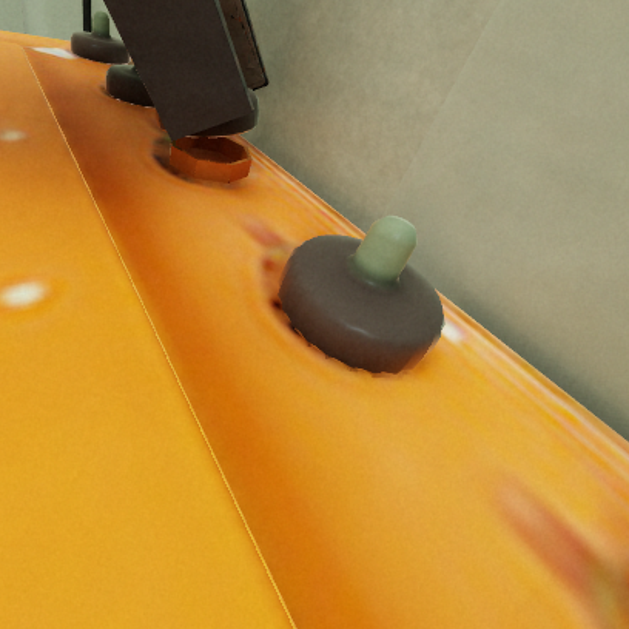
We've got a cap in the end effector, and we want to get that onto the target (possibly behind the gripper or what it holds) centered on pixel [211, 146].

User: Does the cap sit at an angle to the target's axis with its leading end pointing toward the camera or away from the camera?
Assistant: Toward

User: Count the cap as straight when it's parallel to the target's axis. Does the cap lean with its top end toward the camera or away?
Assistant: away

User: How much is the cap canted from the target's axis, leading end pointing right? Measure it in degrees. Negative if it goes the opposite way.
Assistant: 13.1

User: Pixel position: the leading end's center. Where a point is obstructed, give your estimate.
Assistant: (208, 123)

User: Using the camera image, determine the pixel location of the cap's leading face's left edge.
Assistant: (158, 124)

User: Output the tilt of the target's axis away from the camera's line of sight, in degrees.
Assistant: 70.0

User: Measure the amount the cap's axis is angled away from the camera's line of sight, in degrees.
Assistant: 76.0

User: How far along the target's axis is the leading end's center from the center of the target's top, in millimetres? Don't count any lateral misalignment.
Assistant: 6 mm

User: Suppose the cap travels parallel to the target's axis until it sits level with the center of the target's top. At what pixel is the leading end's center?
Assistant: (205, 140)

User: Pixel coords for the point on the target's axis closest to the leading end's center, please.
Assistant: (215, 129)

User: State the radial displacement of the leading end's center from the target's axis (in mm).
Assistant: 5
